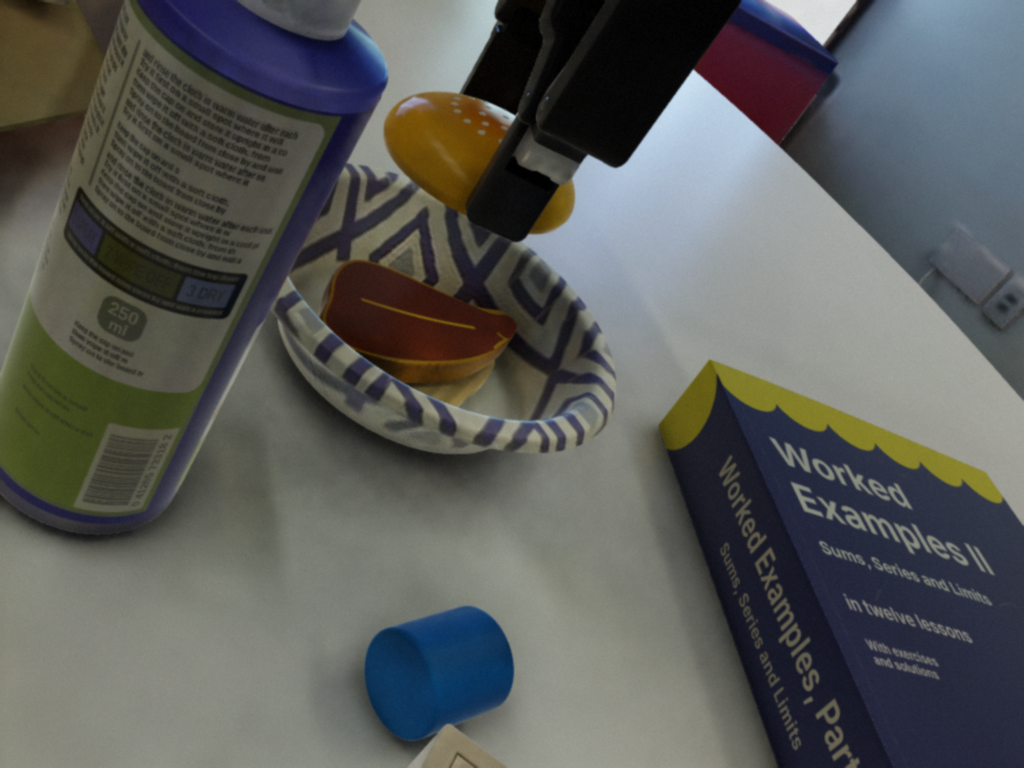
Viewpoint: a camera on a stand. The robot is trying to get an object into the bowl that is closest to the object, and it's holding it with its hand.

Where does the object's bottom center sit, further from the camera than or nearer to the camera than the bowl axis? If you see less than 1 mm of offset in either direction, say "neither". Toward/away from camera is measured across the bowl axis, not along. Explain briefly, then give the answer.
Bottom at [475, 176], bowl at [445, 287]
Gap along the axis ≈ 37.0 mm
Pushed straight in, it lands at [427, 256]
Its miss has a component of 16.8 px further from the camera
Scale that way ≈ 1.29 px/mm
Offset = 16.8 / 1.29 = 13.0 mm
Answer: Further

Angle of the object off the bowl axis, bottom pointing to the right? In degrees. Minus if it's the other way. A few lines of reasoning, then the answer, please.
Bottom at [475, 176]
20 mm back along its center line: [499, 127]
If it were straight, that would be at [503, 128]
The difference has a component of 3.9 px to the left
At about 2.96 px/mm, that's 3.9 / 2.96 = 1.3 mm
Its top leans asin(1.3 / 20) = 4° that way, so its bottom points to the right
Answer: 4
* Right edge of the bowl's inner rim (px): [596, 380]
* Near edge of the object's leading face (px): [451, 212]
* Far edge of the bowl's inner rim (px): [482, 221]
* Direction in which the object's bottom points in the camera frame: [-0.44, 0.72, 0.54]
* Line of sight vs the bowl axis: 61 degrees
